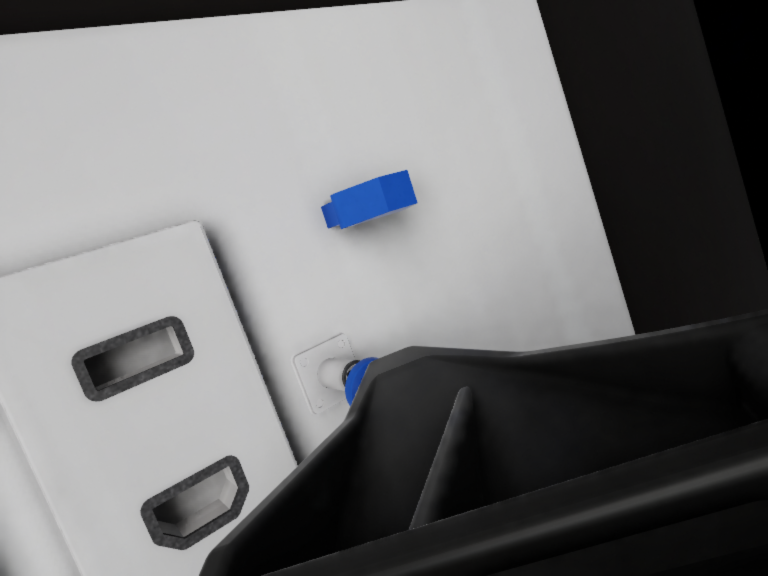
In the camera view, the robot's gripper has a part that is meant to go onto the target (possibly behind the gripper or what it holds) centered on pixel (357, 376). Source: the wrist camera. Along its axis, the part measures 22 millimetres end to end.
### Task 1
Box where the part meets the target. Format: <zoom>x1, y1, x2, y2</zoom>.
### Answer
<zoom>310, 340, 410, 440</zoom>
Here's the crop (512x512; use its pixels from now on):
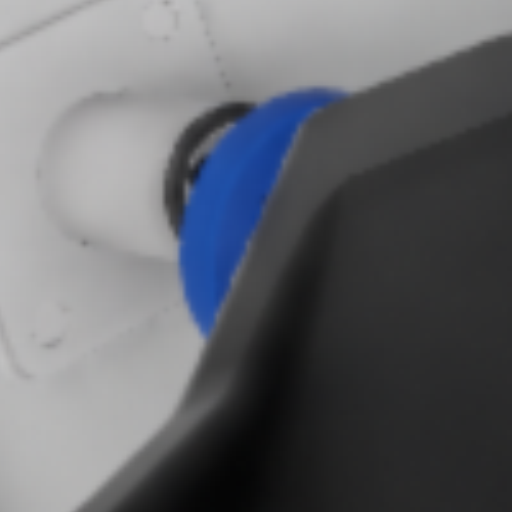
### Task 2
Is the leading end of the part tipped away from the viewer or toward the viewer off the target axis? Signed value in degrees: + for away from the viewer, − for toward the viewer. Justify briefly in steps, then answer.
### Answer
If it were straight, the part would be seen about 31° from end-on
It's seen about 34° from end-on
Its tail end leans 34 - 31 = 3° away from the viewer, so its leading end points toward the viewer
So: -3
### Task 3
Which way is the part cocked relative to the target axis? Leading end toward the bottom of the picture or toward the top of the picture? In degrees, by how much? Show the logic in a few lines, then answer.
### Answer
Leading end at [303, 233]
10 mm back along its center line: [418, 275]
If it were straight, that would be at [414, 250]
The difference has a component of 24.0 px toward the bottom of the picture
At about 22.08 px/mm, that's 24.0 / 22.08 = 1.1 mm
Its tail end leans asin(1.1 / 10) = 6° that way, so its leading end points toward the top of the picture
So: 6 degrees up
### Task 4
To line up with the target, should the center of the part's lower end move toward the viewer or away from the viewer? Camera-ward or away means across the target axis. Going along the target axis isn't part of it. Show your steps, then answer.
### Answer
Leading end at [303, 233], target at [242, 187]
Gap along the axis ≈ 4.2 mm
Pushed straight on, it lands at [261, 227]
Its miss has a component of 24.1 px away from the viewer
Scale that way ≈ 17.2 px/mm
Offset = 24.1 / 17.2 = 1.4 mm
So: Toward
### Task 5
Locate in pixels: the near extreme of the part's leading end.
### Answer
[177, 217]
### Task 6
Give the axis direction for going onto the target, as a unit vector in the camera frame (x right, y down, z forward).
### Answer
[-0.53, 0.08, 0.84]
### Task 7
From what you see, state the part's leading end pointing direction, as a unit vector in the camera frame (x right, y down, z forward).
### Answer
[-0.55, -0.04, 0.83]
